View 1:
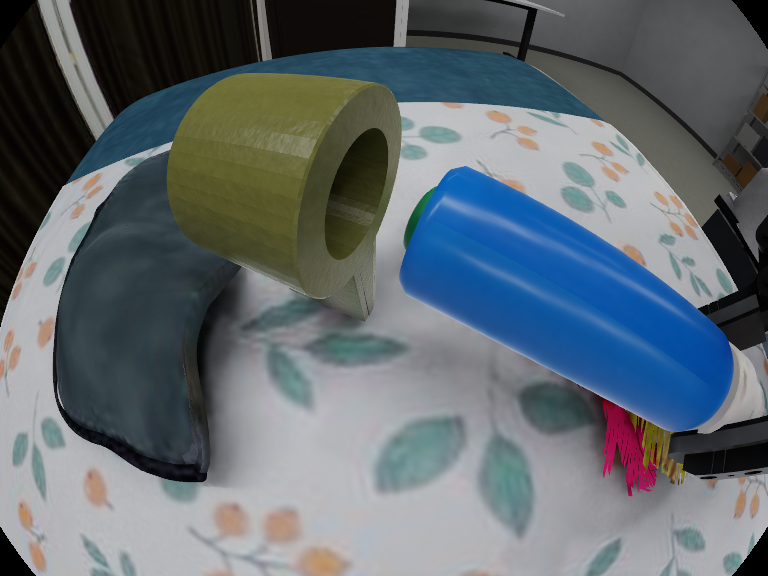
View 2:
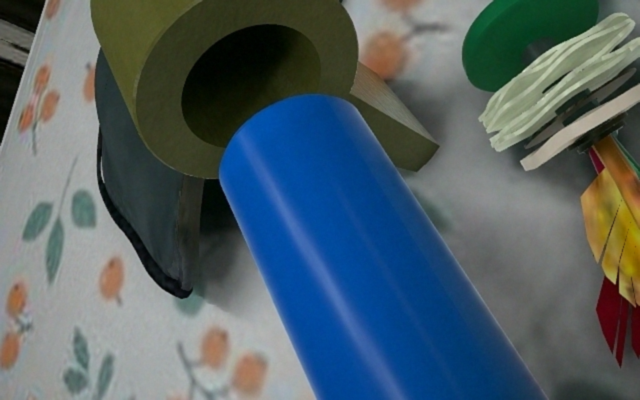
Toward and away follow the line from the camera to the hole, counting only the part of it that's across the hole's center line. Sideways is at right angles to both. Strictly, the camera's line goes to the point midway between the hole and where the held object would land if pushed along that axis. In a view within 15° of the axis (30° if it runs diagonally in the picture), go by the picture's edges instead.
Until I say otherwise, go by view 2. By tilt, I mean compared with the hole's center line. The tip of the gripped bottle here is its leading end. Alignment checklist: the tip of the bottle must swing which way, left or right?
left
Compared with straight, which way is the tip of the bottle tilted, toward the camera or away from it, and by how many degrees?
Toward the camera, 5°
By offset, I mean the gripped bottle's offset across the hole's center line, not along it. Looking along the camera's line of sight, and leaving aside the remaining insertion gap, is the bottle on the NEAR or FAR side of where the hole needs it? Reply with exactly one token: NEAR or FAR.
FAR
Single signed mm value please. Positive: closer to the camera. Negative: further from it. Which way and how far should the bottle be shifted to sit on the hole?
2.4
